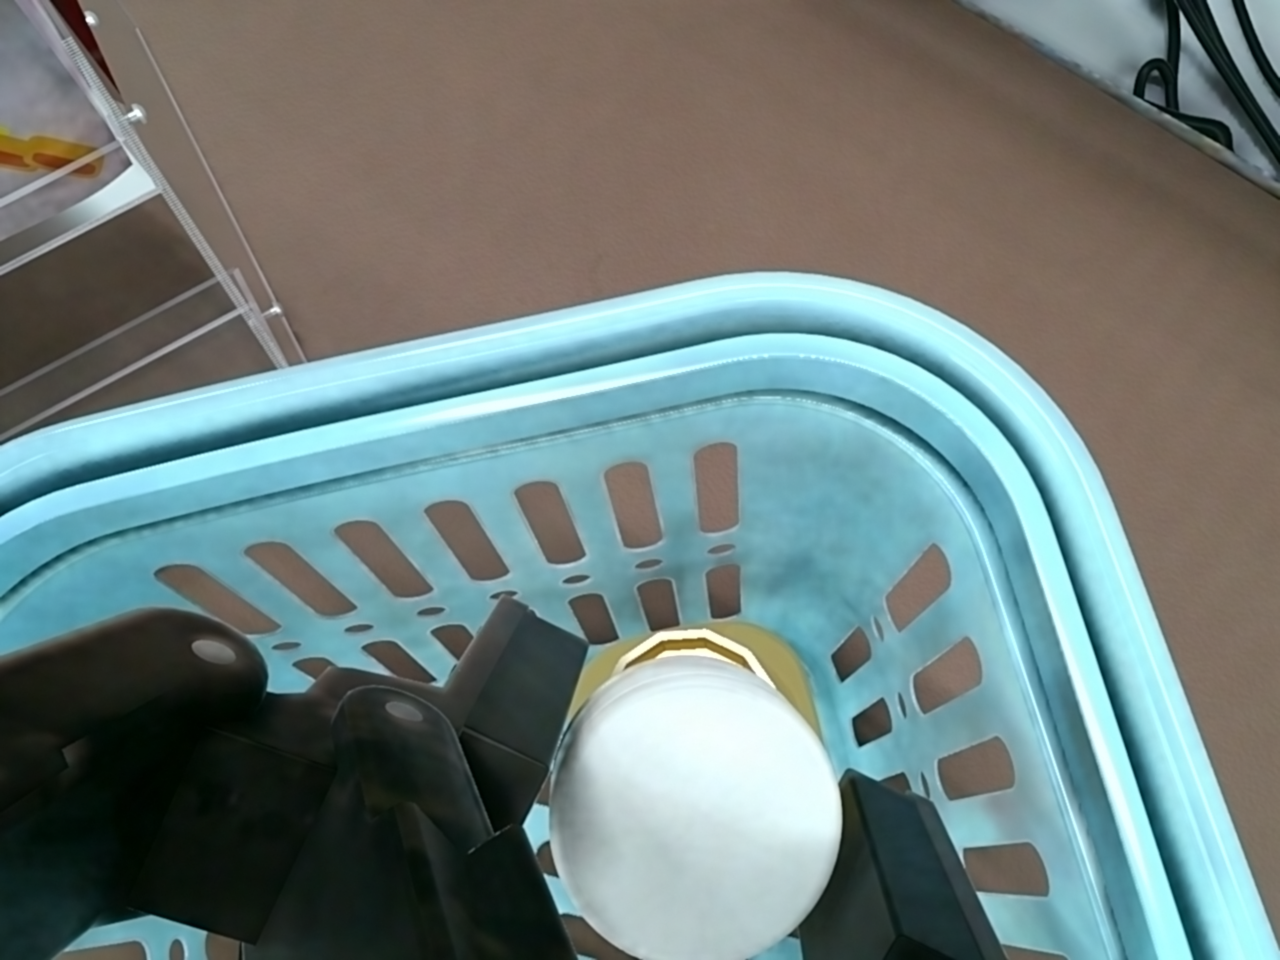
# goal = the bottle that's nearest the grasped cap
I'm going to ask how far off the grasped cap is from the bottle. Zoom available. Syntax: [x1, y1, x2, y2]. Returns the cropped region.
[500, 390, 1070, 960]
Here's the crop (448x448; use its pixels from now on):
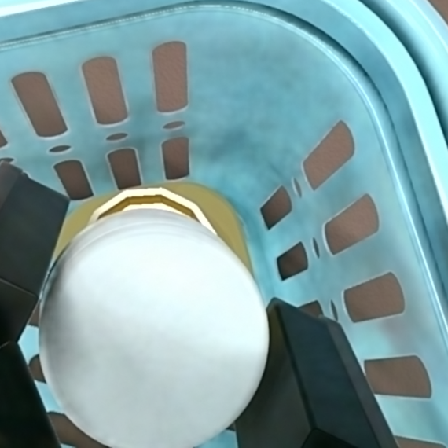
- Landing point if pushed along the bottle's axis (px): (151, 322)
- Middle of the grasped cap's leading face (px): (146, 314)
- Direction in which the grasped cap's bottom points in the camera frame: [-0.04, 0.04, 1.00]
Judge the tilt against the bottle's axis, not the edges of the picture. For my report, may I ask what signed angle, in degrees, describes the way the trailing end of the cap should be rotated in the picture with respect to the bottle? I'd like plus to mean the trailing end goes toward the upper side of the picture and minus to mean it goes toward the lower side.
+16°
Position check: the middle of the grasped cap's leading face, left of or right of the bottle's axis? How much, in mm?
0 mm
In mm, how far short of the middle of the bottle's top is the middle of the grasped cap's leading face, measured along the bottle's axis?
Unclear from nearly end-on: roughly 23 to 44 mm. A side view would settle it.
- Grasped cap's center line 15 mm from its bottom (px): (153, 336)
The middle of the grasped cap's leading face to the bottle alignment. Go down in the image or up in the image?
Up
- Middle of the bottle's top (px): (148, 259)
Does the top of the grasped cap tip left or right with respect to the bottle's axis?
Right
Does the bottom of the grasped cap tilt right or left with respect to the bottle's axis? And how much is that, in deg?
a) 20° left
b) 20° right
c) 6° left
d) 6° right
c
